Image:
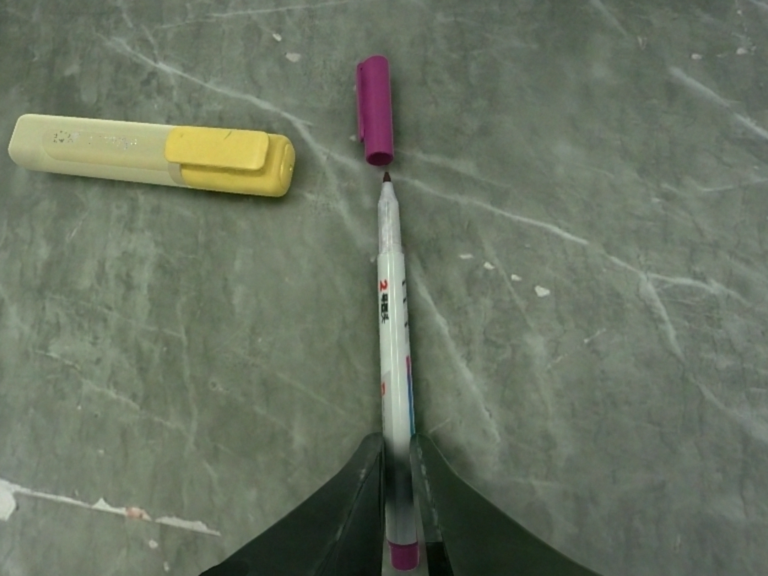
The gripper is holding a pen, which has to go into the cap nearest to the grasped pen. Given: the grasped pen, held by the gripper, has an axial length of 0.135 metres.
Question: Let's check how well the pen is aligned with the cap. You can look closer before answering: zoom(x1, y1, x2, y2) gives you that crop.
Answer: zoom(340, 130, 450, 240)
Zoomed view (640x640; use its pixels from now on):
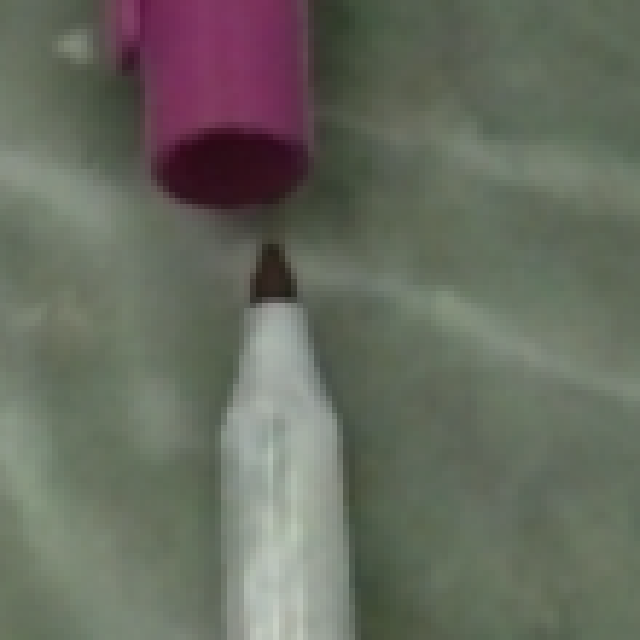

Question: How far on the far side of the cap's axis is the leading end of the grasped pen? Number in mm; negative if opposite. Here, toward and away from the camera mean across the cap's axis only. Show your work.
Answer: Leading end at [271, 243], cap at [231, 170]
Gap along the axis ≈ 3.0 mm
Pushed straight in, it lands at [268, 203]
Its miss has a component of 35.0 px to the far side
Scale that way ≈ 7.82 px/mm
Offset = 35.0 / 7.82 = 4.5 mm
Answer: 4.5

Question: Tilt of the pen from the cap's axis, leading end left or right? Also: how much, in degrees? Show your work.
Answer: Leading end at [271, 243]
20 mm back along its center line: [284, 514]
If it were straight, that would be at [288, 521]
The difference has a component of 3.9 px left
At about 15.0 px/mm, that's 3.9 / 15.0 = 0.3 mm
Its tail end leans asin(0.3 / 20) = 1° that way, so its leading end points right
Answer: Right, 1 degree
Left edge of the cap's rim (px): [161, 175]
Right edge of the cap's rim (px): [302, 166]
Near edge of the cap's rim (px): [228, 131]
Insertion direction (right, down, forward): [-0.06, -0.99, 0.16]
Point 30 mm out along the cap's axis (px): [256, 603]
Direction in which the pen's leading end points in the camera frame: [-0.04, -0.98, 0.22]
